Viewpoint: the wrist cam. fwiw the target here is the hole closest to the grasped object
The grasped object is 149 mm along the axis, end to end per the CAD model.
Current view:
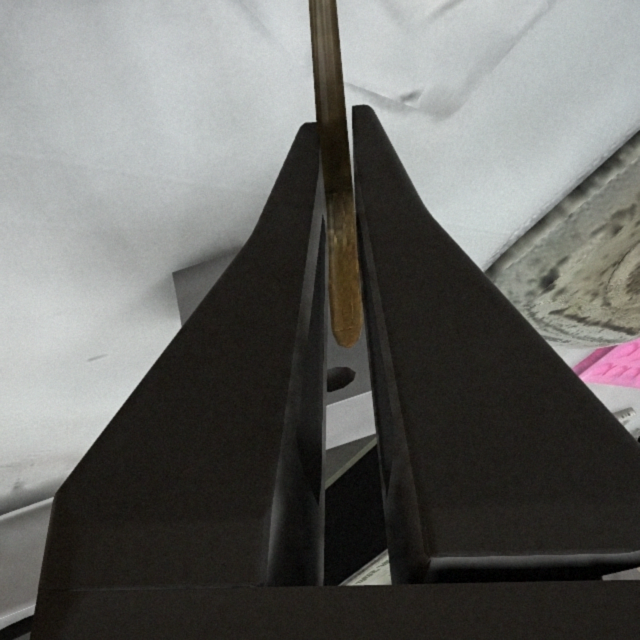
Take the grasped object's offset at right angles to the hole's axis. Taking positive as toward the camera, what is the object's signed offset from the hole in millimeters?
+3.4 mm

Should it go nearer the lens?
No

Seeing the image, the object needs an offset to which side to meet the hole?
The left

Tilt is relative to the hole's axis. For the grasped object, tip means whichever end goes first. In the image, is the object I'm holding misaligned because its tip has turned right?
No

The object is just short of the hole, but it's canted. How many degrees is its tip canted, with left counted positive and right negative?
+5°
